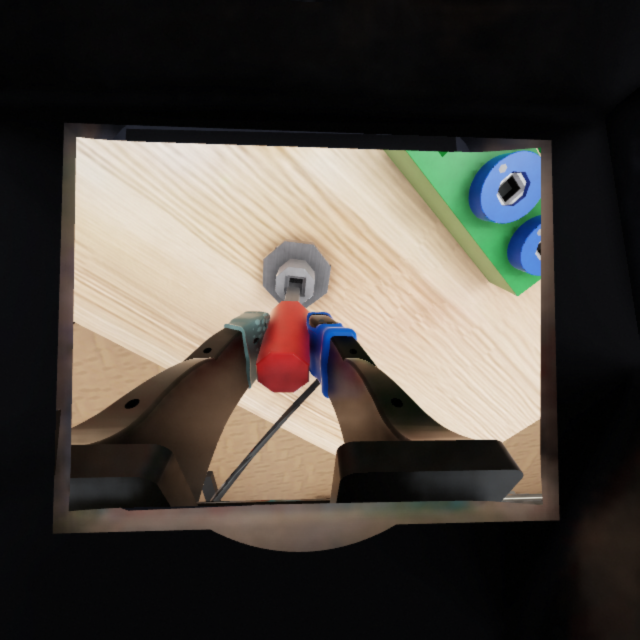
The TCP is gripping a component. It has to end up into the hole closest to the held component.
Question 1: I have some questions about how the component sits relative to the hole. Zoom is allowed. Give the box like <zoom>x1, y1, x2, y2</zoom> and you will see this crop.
<zoom>250, 240, 350, 340</zoom>
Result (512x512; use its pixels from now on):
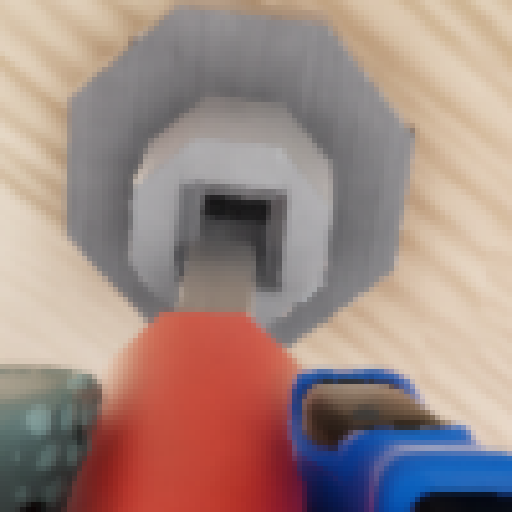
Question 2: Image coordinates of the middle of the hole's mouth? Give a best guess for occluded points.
x=229, y=237
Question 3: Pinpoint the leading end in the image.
x=223, y=265
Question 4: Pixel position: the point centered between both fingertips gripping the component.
x=203, y=427
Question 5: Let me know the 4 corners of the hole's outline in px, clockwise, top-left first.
x=183, y=184, x=284, y=195, x=274, y=288, x=177, y=278
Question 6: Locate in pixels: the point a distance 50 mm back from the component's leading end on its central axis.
x=195, y=480
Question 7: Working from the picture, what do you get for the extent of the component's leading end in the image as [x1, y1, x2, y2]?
[193, 237, 252, 293]
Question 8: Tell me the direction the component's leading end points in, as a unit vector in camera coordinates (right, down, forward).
[-0.04, -0.48, 0.88]
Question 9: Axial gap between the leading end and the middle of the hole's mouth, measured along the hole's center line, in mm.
1.2 mm
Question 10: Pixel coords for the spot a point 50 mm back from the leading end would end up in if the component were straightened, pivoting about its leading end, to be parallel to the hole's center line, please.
x=191, y=467
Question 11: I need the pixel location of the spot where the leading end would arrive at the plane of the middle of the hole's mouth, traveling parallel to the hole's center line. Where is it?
x=223, y=262
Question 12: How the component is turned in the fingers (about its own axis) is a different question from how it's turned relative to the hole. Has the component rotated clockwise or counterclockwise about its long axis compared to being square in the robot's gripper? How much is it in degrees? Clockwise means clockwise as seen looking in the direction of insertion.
0°
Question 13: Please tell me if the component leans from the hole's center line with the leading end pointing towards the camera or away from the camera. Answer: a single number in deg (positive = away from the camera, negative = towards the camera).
-1
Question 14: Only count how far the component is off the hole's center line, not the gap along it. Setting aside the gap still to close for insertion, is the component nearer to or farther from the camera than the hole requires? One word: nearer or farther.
farther
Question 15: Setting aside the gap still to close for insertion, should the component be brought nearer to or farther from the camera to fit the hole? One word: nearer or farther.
nearer
